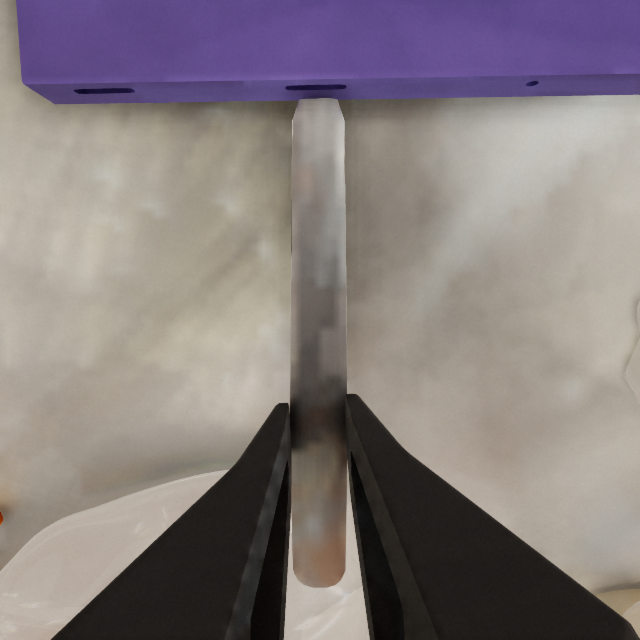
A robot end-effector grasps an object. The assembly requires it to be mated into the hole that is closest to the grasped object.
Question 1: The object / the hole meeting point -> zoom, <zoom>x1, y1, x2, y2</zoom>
<zoom>170, 50, 400, 280</zoom>
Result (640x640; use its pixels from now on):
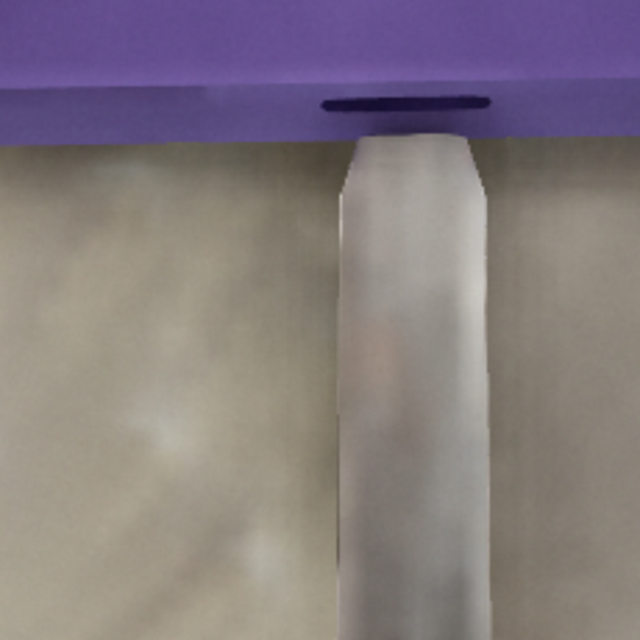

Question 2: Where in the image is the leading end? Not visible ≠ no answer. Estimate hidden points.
[412, 134]

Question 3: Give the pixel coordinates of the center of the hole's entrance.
[405, 104]

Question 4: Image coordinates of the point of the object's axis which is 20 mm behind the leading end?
[412, 413]

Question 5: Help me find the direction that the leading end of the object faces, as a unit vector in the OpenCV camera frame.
[0.00, -0.94, -0.35]

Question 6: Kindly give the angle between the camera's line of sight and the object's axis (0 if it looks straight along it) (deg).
83

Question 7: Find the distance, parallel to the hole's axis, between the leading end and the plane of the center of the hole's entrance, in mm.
0.6 mm

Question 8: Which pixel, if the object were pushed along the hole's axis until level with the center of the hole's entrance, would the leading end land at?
[412, 126]

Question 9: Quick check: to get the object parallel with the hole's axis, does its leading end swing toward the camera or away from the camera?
away

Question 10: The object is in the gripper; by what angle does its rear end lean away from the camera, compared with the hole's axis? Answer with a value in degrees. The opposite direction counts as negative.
15

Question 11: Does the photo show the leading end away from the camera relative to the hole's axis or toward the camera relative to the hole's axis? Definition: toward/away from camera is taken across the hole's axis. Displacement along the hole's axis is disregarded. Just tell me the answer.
away

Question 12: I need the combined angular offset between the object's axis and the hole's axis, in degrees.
15
